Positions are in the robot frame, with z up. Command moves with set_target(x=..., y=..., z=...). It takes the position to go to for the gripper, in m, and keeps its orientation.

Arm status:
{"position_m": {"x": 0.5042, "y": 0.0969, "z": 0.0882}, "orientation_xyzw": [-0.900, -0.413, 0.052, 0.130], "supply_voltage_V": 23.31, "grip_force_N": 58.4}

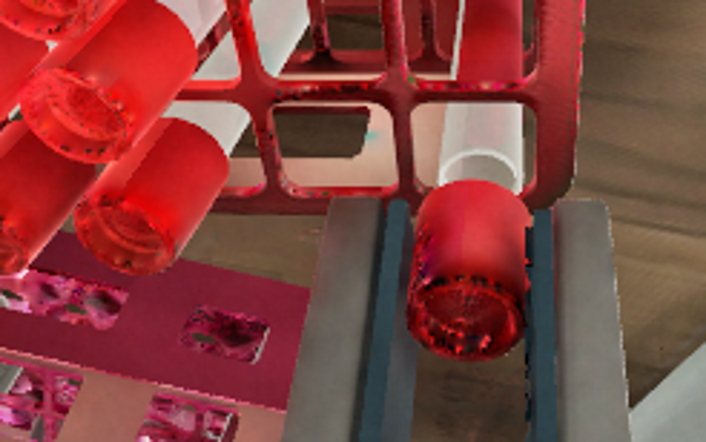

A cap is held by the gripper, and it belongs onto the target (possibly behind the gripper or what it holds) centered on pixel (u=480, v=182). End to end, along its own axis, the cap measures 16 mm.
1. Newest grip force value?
58.4 N
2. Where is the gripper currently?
{"x": 0.5042, "y": 0.0969, "z": 0.0882}
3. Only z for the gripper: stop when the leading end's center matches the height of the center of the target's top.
set_target(x=0.5042, y=0.0969, z=0.0833)
